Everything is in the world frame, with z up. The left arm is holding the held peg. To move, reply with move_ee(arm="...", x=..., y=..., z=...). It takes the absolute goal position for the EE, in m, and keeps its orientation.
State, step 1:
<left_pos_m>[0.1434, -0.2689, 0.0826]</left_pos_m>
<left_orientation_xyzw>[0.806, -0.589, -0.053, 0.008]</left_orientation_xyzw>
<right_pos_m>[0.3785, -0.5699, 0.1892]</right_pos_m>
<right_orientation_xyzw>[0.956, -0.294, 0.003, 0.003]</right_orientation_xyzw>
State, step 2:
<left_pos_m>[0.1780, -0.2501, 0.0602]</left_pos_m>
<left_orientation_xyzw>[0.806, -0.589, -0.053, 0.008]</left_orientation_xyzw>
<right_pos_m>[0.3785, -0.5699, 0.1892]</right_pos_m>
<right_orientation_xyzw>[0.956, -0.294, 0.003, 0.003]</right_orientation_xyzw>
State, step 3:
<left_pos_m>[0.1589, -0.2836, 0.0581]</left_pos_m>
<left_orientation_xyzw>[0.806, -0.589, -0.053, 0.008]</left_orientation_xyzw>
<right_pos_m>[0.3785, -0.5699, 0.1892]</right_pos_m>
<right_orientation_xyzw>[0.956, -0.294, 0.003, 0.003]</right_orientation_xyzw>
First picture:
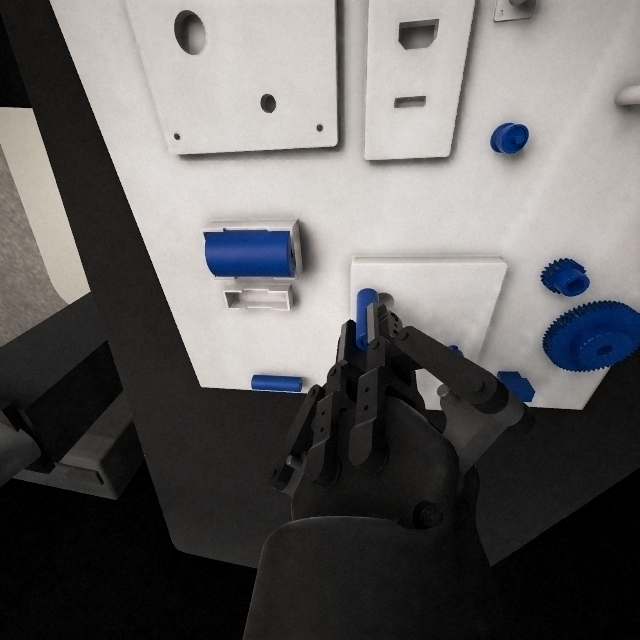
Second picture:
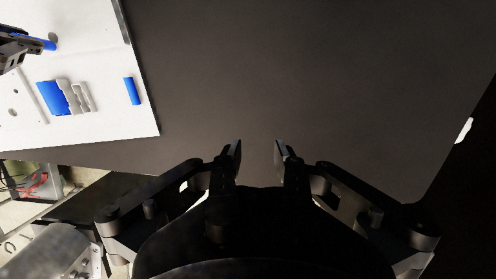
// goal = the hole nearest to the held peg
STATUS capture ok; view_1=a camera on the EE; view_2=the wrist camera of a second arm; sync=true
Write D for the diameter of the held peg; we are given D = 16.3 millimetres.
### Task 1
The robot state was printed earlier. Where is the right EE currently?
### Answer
[0.3785, -0.5699, 0.1892]

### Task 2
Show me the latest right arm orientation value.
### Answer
[0.956, -0.294, 0.003, 0.003]

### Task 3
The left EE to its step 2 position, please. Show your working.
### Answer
Now at [0.1589, -0.2836, 0.0581]
Move by [0.0191, 0.0335, 0.0021]
x: 0.1589 + 0.0191 = 0.1780
y: -0.2836 + 0.0335 = -0.2501
z: 0.0581 + 0.0021 = 0.0602
=> move_ee(arm="left", x=0.1780, y=-0.2501, z=0.0602)

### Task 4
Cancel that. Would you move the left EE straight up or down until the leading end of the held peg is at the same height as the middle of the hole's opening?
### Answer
move_ee(arm="left", x=0.1589, y=-0.2836, z=0.0553)
